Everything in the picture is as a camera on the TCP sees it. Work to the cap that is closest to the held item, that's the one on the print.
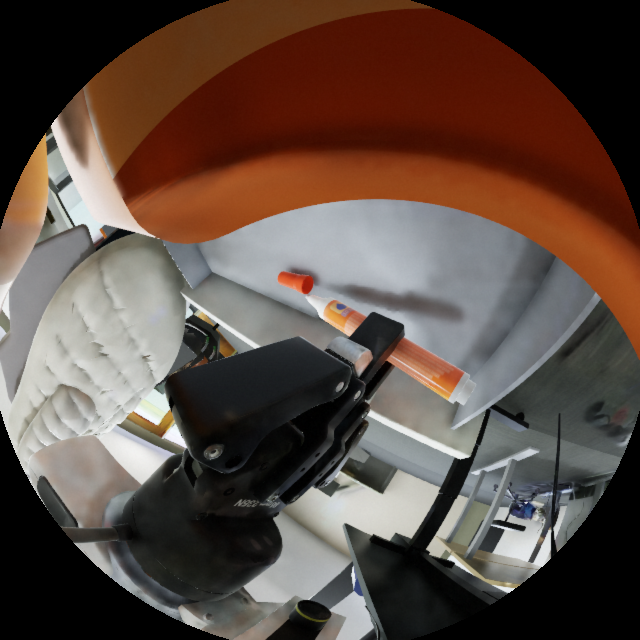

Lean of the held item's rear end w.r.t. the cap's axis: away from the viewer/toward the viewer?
Toward
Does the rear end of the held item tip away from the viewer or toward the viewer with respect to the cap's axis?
Toward
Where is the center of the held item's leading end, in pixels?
(306, 296)
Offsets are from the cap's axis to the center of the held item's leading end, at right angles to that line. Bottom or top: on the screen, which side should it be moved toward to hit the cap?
top
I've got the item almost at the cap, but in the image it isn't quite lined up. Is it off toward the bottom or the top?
bottom
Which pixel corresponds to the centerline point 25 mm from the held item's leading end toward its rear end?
(328, 309)
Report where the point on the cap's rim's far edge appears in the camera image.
(312, 286)
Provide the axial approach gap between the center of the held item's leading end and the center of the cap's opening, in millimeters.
1
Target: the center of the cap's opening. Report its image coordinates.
(307, 285)
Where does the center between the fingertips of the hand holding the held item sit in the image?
(390, 332)
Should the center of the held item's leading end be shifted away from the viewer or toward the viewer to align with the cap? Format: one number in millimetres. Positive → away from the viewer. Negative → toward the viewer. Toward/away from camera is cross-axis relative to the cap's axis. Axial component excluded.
-2
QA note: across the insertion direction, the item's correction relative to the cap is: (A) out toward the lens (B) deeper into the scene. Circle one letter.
A
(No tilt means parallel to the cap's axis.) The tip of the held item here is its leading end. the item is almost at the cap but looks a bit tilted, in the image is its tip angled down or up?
its tip is angled up.
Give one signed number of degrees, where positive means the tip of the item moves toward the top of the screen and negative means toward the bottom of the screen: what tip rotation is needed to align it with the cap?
-8
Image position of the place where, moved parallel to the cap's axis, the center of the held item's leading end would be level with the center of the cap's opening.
(305, 295)
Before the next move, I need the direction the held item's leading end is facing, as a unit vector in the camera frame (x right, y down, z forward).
[-0.63, -0.42, 0.65]
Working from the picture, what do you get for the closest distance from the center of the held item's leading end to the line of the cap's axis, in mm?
8
